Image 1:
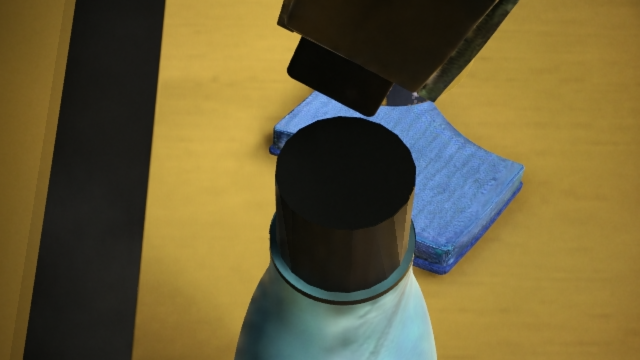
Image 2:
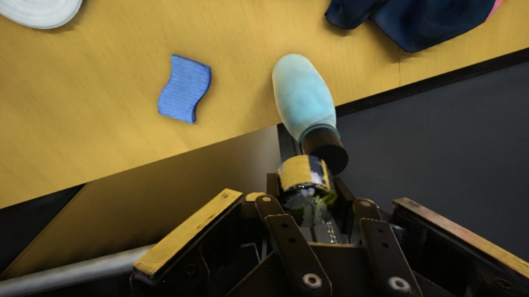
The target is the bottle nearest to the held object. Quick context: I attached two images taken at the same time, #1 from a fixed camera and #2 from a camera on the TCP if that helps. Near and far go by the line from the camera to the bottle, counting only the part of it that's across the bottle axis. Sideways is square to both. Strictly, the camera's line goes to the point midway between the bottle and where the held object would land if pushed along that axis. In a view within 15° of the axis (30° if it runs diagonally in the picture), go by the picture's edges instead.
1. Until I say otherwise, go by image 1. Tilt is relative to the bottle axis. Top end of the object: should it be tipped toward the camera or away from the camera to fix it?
toward
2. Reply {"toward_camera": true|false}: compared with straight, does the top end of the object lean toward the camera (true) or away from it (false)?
{"toward_camera": false}
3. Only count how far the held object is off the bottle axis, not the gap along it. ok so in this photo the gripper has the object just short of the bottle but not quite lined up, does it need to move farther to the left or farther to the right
farther to the left
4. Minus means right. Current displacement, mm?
-8.6 mm
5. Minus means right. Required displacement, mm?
8.6 mm
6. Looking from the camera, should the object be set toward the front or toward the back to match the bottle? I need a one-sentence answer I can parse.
It should be set toward the front.
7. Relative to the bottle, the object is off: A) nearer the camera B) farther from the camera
B
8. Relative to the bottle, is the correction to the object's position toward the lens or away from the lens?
Toward the lens
